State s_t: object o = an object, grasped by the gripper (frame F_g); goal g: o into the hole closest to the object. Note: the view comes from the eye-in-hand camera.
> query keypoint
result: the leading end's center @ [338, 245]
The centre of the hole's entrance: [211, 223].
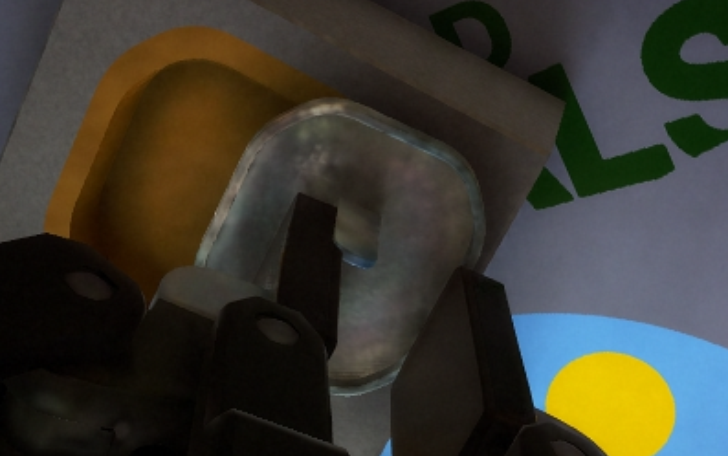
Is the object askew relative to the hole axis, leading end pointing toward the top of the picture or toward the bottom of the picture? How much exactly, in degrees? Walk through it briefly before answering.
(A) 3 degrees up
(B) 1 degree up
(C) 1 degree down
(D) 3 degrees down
Leading end at [338, 245]
10 mm back along its center line: [334, 277]
If it were straight, that would be at [319, 272]
The difference has a component of 4.2 px toward the bottom of the picture
At about 7.34 px/mm, that's 4.2 / 7.34 = 0.6 mm
Its back end leans asin(0.6 / 10) = 3° that way, so its leading end points toward the top of the picture
Answer: A
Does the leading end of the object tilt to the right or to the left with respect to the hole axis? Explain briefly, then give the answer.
Leading end at [338, 245]
10 mm back along its center line: [334, 277]
If it were straight, that would be at [319, 272]
The difference has a component of 14.4 px to the right
At about 7.64 px/mm, that's 14.4 / 7.64 = 1.9 mm
Its back end leans asin(1.9 / 10) = 11° that way, so its leading end points to the left
Answer: Left
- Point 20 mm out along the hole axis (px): [159, 273]
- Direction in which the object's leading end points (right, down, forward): [0.06, -0.31, 0.95]
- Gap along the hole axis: 6.4 mm
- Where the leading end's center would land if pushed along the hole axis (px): [349, 230]
